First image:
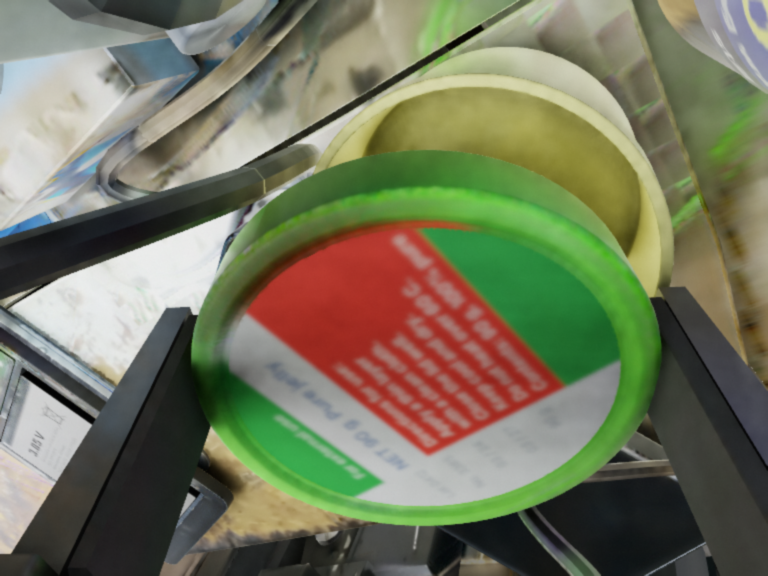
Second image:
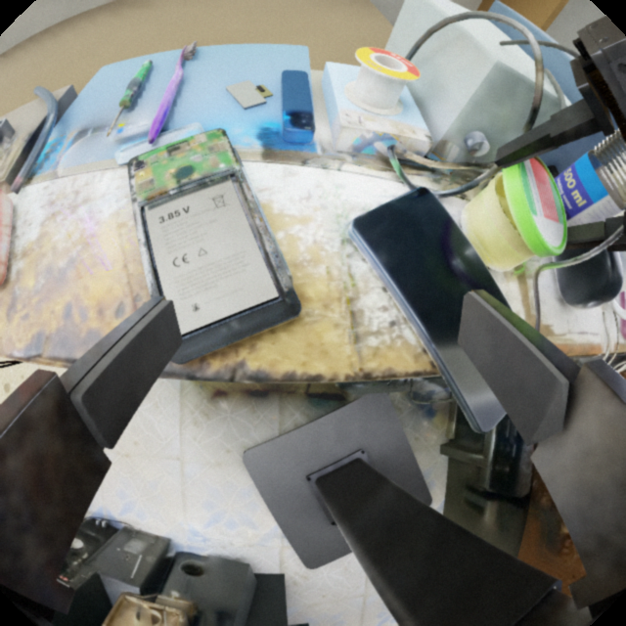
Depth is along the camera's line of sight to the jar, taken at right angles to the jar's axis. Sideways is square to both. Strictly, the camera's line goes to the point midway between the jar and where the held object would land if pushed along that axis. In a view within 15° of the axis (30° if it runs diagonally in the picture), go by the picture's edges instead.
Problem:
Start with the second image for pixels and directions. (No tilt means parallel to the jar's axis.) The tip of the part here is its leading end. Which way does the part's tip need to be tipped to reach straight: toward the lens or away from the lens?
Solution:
Away from the lens, by 1.7°.
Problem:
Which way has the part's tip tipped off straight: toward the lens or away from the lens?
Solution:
Toward the lens, by 1.7°.
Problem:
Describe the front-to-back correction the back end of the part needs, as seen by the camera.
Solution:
Leaning toward the camera
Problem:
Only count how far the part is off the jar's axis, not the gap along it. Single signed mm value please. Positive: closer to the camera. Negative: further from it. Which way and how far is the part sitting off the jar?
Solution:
11.9
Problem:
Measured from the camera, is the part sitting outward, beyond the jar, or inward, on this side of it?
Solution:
Inward
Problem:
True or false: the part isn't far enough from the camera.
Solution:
True
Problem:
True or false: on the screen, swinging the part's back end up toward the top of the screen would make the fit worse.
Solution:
False
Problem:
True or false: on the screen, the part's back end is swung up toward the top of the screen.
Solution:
False
